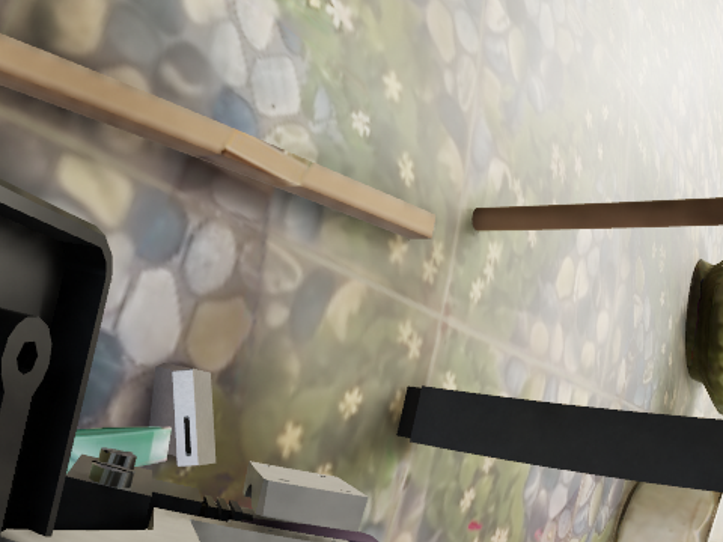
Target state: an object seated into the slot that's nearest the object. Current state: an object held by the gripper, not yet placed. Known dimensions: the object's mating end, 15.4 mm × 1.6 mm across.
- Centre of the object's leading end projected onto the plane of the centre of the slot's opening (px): (189, 442)
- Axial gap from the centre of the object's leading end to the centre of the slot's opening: 30.1 mm

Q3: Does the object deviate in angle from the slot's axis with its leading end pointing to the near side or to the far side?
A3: Near side

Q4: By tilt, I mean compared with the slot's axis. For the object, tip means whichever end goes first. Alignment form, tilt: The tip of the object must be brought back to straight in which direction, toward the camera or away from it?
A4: The tip must be brought back 4° away from the camera.

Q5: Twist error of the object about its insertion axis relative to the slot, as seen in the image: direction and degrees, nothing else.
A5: clockwise 14°

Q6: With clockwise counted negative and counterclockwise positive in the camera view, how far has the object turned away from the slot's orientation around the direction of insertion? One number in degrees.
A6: -14°

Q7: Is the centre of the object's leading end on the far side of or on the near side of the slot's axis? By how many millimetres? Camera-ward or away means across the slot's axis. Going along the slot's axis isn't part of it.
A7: 0.7 mm to the near side
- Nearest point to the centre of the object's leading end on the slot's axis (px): (165, 436)
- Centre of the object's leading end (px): (167, 443)

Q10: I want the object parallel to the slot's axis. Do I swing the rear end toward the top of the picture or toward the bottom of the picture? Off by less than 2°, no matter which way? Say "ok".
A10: ok
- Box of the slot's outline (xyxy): [184, 418, 190, 453]
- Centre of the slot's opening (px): (187, 436)
